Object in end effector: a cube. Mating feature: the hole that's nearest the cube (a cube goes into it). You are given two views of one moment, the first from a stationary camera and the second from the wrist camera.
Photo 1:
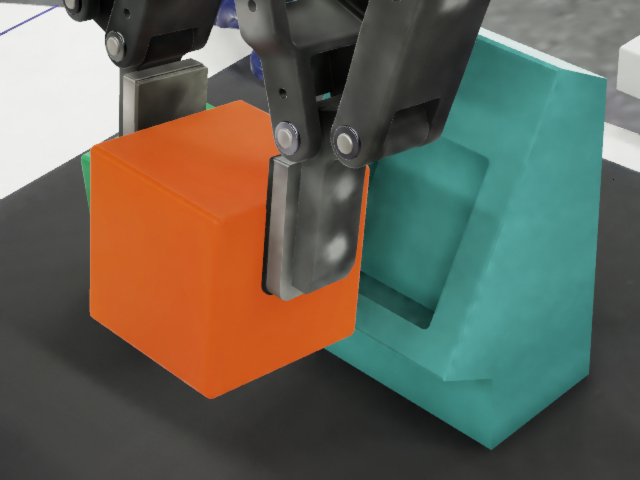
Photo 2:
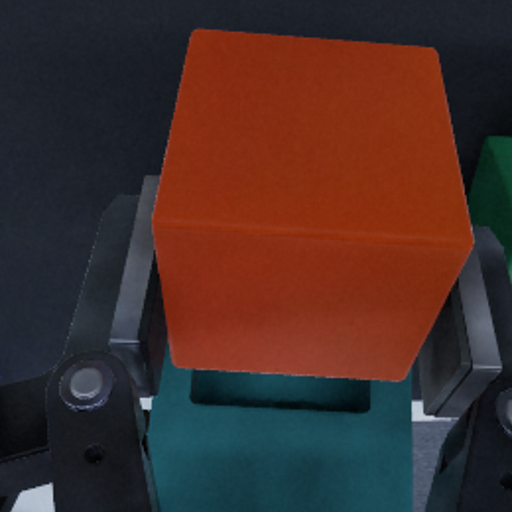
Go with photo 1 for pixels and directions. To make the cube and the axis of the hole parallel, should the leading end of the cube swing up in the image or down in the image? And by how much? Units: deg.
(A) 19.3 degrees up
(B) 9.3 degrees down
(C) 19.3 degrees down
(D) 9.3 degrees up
C
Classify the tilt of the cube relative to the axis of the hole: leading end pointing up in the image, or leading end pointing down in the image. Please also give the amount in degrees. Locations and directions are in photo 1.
up, 19.3 degrees
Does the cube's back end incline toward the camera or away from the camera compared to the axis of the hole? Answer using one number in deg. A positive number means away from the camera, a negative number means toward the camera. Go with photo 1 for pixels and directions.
8.3
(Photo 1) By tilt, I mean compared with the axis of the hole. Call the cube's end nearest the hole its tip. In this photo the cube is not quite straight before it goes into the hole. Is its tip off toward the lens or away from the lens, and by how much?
Toward the lens, 8.3°
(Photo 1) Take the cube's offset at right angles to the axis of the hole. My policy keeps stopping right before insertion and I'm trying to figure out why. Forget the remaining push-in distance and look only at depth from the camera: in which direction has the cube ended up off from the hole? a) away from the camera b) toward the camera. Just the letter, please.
a
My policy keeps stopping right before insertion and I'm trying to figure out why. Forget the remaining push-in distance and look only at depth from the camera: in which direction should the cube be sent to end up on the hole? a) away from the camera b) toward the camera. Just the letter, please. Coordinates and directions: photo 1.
b
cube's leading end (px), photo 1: (298, 215)
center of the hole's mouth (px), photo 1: (390, 211)
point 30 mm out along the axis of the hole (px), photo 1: (322, 206)
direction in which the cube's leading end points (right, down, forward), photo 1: [0.72, -0.29, 0.63]
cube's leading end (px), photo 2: (292, 278)
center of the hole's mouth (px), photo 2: (284, 317)
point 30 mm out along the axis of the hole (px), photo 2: (289, 297)
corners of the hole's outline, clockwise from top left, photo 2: (205, 228), (372, 238), (370, 414), (188, 403)
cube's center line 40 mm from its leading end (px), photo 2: (310, 159)
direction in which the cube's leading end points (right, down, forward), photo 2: [-0.07, 0.63, 0.77]
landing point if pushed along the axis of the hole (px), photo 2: (286, 306)
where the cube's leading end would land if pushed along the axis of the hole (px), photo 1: (386, 221)
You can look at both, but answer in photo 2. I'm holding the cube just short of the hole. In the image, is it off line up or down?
up
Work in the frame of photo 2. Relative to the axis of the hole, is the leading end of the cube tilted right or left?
left
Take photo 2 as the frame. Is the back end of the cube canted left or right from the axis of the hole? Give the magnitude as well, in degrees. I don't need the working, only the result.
right, 2.3 degrees
